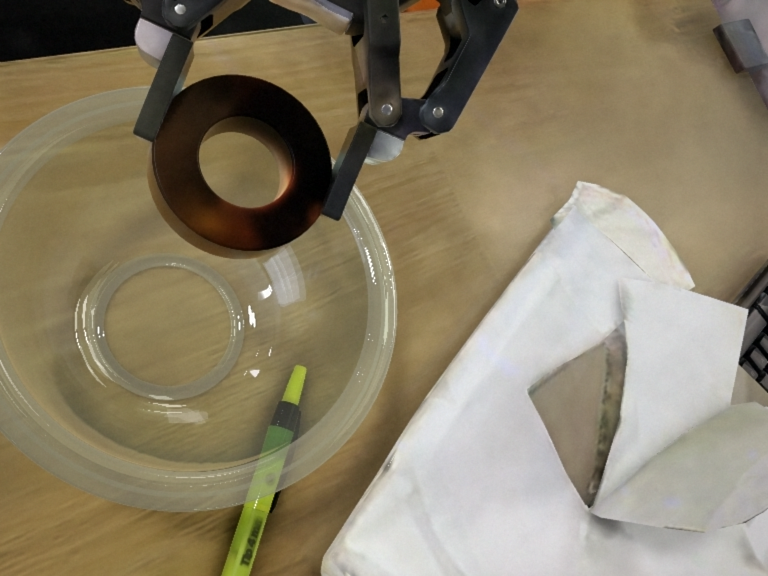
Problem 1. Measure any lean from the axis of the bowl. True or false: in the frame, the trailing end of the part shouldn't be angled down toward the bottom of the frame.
True

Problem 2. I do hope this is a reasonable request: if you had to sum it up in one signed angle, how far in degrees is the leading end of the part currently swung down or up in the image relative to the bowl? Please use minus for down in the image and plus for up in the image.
+9°

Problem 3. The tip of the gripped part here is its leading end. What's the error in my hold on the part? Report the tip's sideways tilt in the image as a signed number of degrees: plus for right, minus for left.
2°

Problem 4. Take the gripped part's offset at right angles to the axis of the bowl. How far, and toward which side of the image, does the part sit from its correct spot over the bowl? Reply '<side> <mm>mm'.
right 3.6mm

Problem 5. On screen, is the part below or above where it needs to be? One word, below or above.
above
